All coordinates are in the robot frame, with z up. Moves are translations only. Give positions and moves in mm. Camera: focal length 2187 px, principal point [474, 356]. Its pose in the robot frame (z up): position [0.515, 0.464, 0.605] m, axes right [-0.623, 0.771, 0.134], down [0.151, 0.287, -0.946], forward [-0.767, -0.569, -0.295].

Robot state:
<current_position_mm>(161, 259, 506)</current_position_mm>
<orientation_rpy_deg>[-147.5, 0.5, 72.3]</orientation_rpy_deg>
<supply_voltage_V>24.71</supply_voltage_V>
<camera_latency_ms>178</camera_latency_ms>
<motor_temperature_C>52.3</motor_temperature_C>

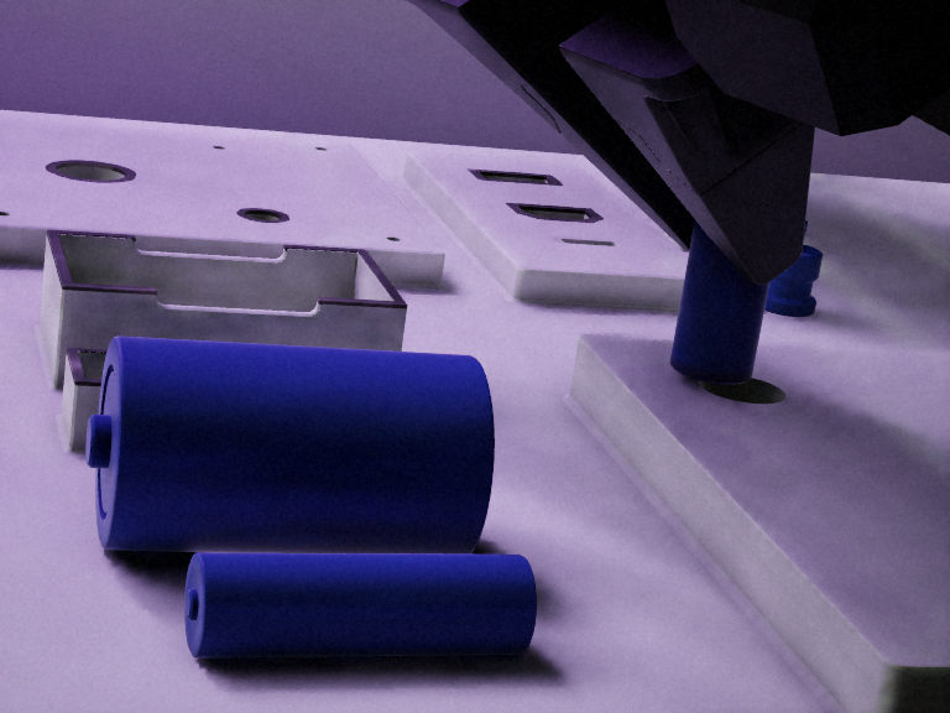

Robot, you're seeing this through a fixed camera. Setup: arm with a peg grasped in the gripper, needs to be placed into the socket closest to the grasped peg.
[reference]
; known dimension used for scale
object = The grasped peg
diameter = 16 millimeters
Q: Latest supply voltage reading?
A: 24.71 V

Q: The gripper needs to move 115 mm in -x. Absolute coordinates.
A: (46, 259, 506)
